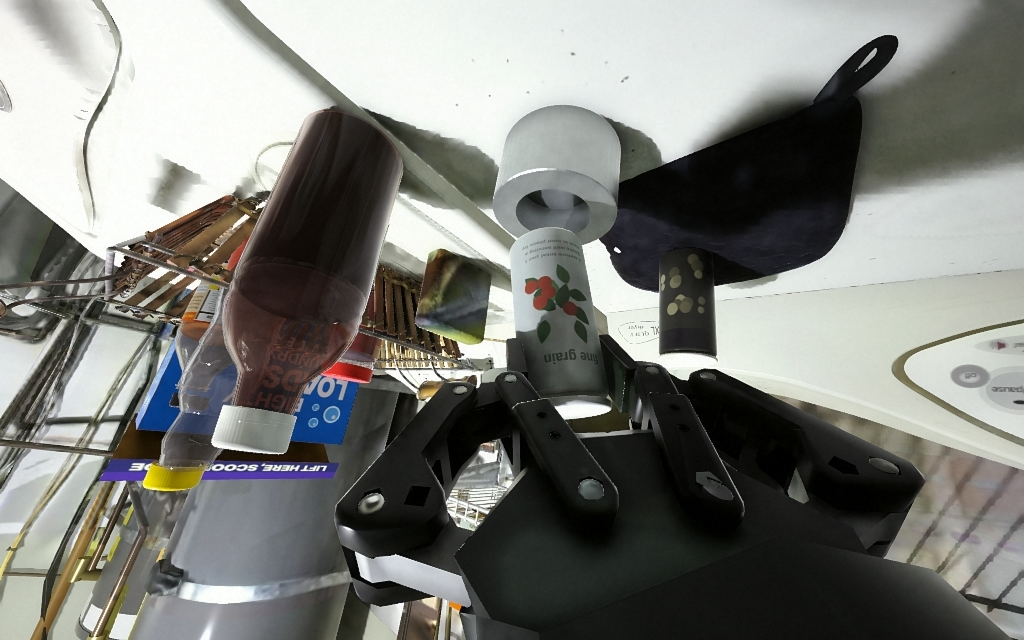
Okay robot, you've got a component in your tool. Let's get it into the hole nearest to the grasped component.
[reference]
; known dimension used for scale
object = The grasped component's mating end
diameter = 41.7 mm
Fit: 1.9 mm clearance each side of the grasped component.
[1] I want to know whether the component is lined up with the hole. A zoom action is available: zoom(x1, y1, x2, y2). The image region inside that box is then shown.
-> zoom(330, 50, 720, 440)
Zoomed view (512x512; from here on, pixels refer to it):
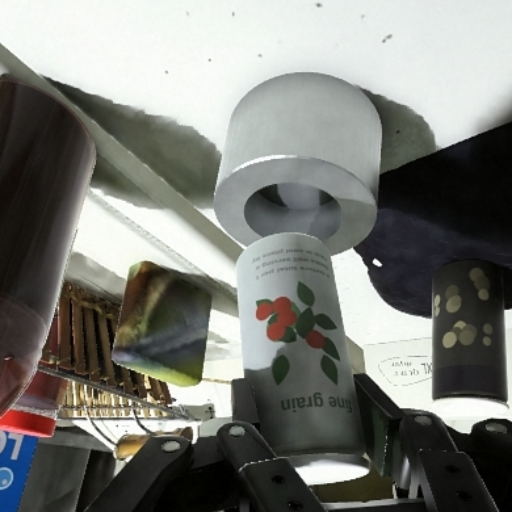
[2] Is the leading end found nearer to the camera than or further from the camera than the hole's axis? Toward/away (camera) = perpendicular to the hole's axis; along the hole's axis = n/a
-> nearer
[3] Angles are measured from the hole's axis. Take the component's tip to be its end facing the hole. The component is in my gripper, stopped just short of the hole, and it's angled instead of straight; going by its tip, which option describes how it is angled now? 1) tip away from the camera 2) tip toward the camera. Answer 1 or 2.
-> 1
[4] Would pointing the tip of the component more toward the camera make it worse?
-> No
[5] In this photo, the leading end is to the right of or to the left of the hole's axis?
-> left
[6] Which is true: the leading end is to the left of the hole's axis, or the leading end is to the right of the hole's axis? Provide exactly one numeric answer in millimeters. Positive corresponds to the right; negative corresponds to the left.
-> -1.7
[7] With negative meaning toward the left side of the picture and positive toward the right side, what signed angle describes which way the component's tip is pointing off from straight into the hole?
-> -11.6°
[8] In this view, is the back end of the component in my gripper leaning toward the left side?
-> No
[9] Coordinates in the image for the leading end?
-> (282, 261)
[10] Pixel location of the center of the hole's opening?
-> (292, 217)
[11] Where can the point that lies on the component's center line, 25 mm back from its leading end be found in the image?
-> (288, 311)
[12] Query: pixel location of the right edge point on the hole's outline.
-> (342, 222)
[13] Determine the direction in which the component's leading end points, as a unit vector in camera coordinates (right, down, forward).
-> [-0.05, -0.91, 0.41]
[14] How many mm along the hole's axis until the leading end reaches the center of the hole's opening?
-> 25.1 mm
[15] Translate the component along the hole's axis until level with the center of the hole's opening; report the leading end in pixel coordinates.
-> (289, 213)
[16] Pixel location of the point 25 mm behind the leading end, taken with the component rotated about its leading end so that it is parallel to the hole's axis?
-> (275, 313)
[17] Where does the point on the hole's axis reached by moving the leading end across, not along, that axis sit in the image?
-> (286, 264)
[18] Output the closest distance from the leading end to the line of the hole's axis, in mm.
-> 2.9
